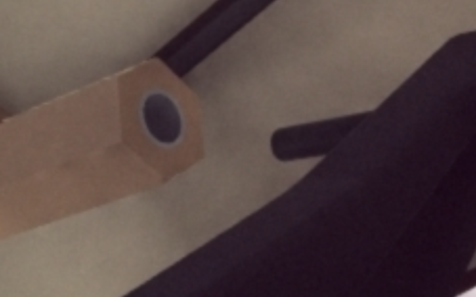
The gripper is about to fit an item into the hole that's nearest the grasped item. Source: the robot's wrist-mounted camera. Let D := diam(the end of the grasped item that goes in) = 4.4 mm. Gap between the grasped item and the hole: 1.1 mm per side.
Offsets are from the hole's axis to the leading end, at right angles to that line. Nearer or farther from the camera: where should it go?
nearer
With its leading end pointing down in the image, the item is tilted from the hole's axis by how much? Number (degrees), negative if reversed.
-8
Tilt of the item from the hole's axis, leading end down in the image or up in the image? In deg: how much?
Up, 8°
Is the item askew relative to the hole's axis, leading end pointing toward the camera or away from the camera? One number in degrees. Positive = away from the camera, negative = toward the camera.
-8
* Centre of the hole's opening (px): (162, 118)
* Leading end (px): (275, 146)
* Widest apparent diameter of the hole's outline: 52 px
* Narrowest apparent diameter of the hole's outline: 35 px
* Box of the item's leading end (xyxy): [266, 128, 283, 163]
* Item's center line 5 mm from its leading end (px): (312, 139)
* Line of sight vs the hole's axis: 49°
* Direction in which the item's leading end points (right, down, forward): [-0.94, 0.18, 0.29]
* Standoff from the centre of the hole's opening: 14.4 mm
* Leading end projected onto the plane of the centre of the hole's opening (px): (188, 175)
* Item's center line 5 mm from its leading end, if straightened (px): (307, 135)
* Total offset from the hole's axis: 8.2 mm
